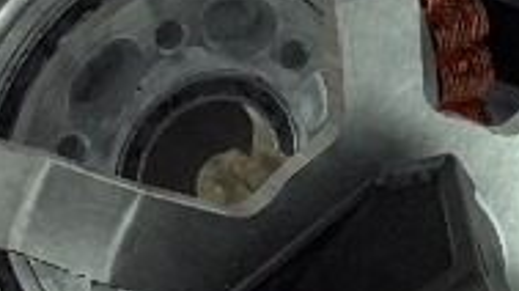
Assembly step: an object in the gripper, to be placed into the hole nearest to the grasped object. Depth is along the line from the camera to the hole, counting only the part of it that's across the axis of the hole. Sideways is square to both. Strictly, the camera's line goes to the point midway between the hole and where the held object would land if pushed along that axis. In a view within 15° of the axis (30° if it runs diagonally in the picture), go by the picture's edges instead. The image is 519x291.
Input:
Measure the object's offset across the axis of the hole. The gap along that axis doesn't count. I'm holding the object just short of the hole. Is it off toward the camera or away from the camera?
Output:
It's off toward the camera.
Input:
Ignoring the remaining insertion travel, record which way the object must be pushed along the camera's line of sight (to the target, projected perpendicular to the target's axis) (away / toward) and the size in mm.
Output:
Away, 4.7 mm
